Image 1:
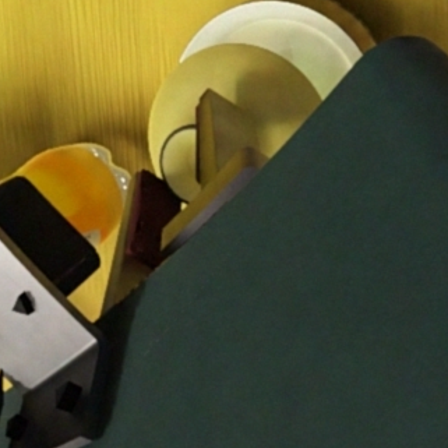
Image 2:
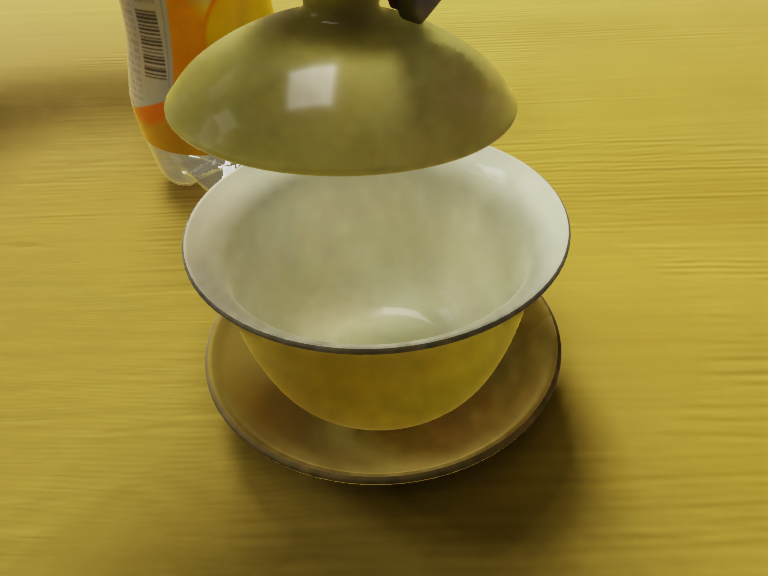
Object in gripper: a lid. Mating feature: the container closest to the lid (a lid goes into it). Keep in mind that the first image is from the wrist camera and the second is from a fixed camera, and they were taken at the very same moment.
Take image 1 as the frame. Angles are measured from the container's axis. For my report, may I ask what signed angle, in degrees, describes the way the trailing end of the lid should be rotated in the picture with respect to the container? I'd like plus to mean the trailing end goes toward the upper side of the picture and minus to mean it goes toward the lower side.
-3°

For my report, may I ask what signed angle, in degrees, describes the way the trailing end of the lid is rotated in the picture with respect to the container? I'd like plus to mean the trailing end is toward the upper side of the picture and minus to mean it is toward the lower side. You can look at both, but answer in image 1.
+3°

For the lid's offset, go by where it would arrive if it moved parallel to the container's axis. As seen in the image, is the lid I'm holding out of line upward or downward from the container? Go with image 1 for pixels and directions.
downward

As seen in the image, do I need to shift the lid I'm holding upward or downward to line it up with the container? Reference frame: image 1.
upward

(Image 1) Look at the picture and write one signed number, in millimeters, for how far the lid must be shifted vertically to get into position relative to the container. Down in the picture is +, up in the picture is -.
-6.3 mm

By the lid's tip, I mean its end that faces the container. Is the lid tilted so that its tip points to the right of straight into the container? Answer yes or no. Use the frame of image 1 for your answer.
yes

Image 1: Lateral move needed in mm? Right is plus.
4.3 mm

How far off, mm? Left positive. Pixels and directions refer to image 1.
4.3 mm
